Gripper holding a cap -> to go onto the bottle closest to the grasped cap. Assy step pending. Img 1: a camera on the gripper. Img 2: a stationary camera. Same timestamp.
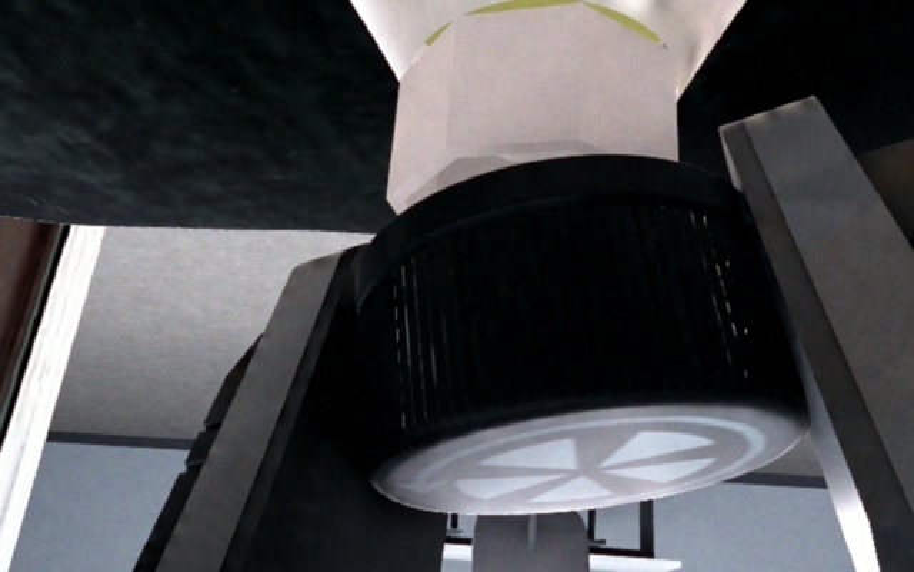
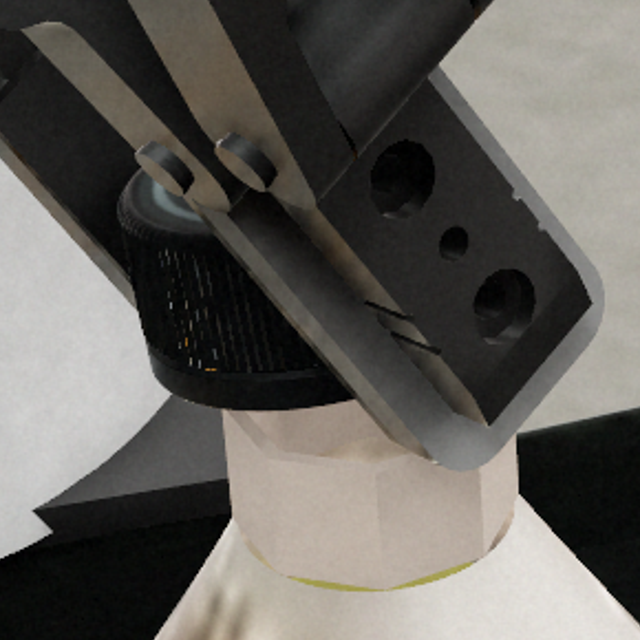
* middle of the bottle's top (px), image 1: (535, 218)
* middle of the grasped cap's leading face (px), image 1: (552, 272)
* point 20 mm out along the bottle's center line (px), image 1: (525, 448)
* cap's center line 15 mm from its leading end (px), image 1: (582, 455)
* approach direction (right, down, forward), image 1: [0.07, -0.92, 0.37]
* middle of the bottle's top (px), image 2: (366, 392)
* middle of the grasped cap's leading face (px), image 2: (326, 330)
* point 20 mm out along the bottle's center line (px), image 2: (351, 199)
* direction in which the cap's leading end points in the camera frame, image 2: [0.17, 0.89, 0.43]
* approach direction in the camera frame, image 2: [0.04, 0.83, 0.55]
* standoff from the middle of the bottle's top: 6.3 mm
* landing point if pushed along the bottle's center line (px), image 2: (331, 389)
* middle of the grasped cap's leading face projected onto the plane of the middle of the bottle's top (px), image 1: (554, 204)
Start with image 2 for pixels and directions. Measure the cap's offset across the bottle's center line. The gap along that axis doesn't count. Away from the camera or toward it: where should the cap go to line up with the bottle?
Toward it
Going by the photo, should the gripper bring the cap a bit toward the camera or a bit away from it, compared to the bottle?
A bit toward the camera, 0.9 mm.
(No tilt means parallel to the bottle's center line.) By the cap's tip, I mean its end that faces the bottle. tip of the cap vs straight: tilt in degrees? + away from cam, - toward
-8°
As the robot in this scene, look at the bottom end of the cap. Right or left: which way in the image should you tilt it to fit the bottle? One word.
left
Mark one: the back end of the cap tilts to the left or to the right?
left
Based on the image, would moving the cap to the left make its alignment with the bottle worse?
Yes
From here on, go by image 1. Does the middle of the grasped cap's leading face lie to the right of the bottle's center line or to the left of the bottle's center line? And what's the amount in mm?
right, 1.6 mm
